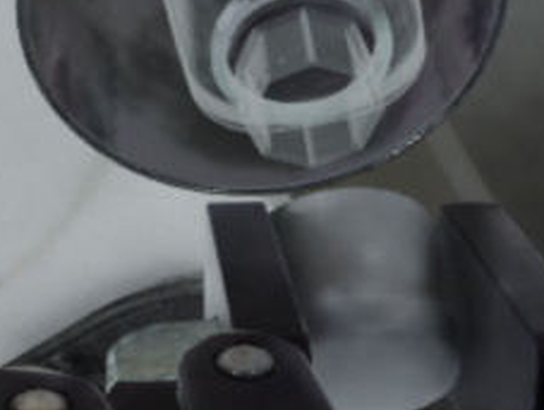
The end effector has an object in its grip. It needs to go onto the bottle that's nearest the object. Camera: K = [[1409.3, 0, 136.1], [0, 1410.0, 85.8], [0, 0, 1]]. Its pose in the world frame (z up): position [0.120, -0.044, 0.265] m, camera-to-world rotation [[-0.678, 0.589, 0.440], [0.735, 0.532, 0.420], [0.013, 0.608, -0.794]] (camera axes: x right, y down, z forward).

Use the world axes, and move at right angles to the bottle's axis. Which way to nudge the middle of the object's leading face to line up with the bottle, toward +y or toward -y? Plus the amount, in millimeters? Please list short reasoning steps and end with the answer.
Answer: Move to the right ≈ -0.5 mm, along [-0.82, 0.57, 0.00]
Move away from the viewer ≈ -8.1 mm, along [0.57, 0.82, 0.00]
y: -0.5 × 0.57 + -8.1 × 0.82 = -6.9 mm
Answer: -y, 6.9 mm
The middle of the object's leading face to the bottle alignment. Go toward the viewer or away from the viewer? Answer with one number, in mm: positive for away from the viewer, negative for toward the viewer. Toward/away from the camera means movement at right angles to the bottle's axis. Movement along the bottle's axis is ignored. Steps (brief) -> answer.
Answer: Leading end at (339, 240), bottle at (312, 114)
Gap along the axis ≈ 14.8 mm
Pushed straight on, it lands at (324, 161)
Its miss has a component of 48.3 px away from the viewer
Scale that way ≈ 5.96 px/mm
Offset = 48.3 / 5.96 = 8.1 mm
Answer: -8.1
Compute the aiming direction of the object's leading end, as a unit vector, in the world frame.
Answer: [-0.15, -0.18, -0.97]
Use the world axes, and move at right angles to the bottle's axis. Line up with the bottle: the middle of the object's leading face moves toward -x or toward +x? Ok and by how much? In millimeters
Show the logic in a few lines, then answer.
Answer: Move to the right ≈ -0.5 mm, along [-0.82, 0.57, 0.00]
Move away from the viewer ≈ -8.1 mm, along [0.57, 0.82, 0.00]
x: -0.5 × -0.82 + -8.1 × 0.57 = -4.2 mm
Answer: -x, 4.2 mm
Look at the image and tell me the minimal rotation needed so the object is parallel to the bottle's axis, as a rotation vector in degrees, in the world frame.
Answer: [11, -9, 0]
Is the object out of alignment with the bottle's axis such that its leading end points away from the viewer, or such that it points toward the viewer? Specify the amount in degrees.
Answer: Toward, 14°
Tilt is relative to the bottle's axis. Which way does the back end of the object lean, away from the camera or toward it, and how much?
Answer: Away from the camera, 14 degrees.
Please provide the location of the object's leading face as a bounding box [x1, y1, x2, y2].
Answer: [244, 185, 434, 289]
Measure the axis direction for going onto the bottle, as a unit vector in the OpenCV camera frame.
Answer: [-0.01, -0.61, 0.79]
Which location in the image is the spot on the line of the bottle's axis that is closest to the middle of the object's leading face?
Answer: (326, 192)
